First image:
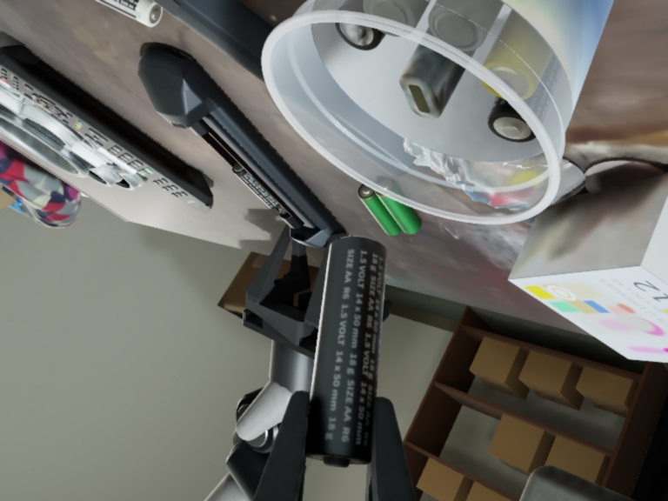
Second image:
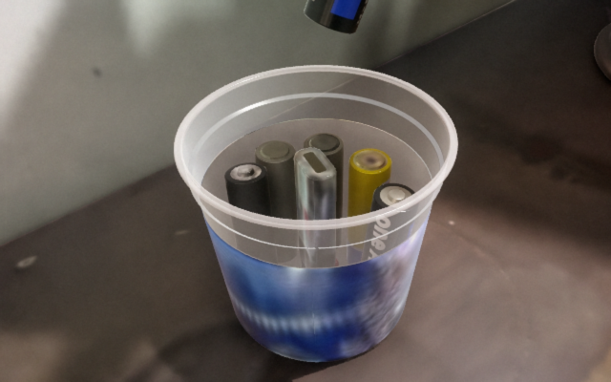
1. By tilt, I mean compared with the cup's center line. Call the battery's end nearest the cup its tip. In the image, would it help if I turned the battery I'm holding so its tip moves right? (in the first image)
Yes

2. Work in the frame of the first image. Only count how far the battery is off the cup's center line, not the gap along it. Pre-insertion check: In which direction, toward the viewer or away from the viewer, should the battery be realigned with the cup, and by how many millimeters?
Away from the viewer, 1 mm

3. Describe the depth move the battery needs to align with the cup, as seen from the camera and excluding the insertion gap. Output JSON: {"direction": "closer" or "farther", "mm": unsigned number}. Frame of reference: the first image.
{"direction": "farther", "mm": 1}

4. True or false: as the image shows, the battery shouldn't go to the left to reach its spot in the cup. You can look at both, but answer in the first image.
False

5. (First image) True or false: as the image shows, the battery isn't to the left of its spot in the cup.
True

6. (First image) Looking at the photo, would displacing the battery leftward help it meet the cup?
Yes

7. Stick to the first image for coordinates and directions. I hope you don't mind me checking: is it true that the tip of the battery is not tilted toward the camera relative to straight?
Yes

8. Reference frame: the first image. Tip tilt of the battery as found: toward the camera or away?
As found, the tip is tilted 13° away from the camera.

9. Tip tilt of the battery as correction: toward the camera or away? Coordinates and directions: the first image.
As correction, the tip should be tilted 13° toward the camera.
